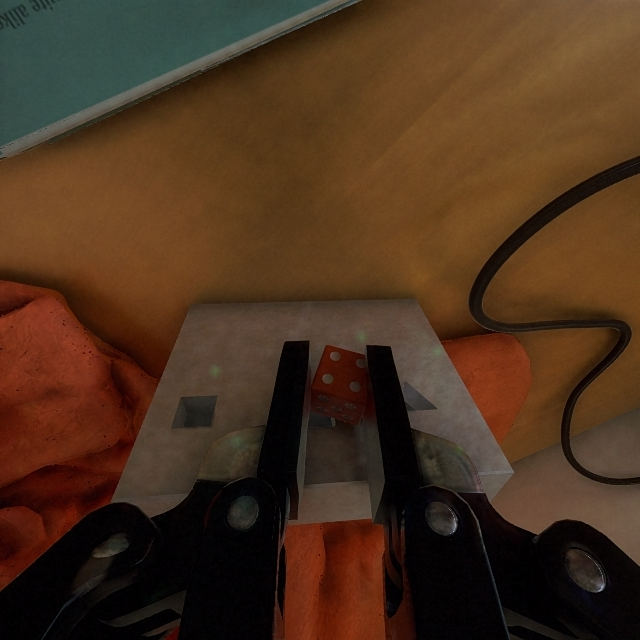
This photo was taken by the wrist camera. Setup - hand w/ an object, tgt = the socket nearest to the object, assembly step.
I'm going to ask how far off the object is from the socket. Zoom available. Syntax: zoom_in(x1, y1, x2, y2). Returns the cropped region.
zoom_in(270, 280, 460, 470)
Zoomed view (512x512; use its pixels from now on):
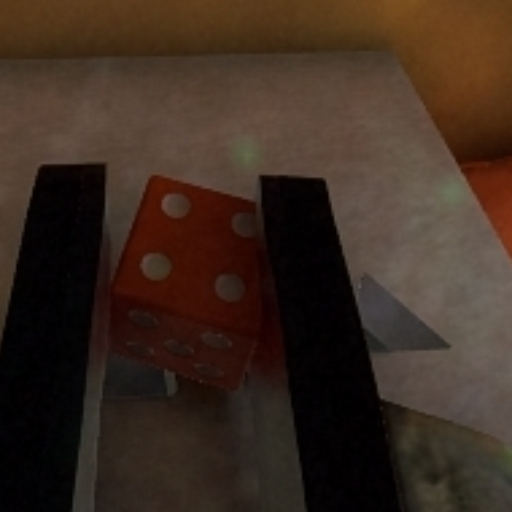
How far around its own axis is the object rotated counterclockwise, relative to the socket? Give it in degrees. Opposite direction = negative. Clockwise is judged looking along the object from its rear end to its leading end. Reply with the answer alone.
-21
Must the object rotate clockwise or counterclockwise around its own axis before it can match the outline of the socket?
counterclockwise
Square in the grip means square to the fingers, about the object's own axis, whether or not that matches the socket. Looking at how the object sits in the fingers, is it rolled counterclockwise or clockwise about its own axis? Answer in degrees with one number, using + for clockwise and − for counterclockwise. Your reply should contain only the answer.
15
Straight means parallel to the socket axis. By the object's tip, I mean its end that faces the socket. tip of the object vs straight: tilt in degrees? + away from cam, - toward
+13°
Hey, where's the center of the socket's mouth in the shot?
(100, 338)
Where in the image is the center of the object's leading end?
(189, 313)
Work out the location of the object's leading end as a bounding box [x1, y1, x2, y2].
[105, 240, 267, 395]
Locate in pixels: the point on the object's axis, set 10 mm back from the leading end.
(197, 270)
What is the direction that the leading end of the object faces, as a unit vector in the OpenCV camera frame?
[-0.03, 0.63, 0.78]
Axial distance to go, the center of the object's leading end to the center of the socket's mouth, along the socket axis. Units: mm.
7 mm
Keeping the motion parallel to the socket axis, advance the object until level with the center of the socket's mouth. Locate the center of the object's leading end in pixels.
(185, 349)
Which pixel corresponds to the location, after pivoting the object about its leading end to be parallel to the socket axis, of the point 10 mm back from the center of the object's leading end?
(195, 252)
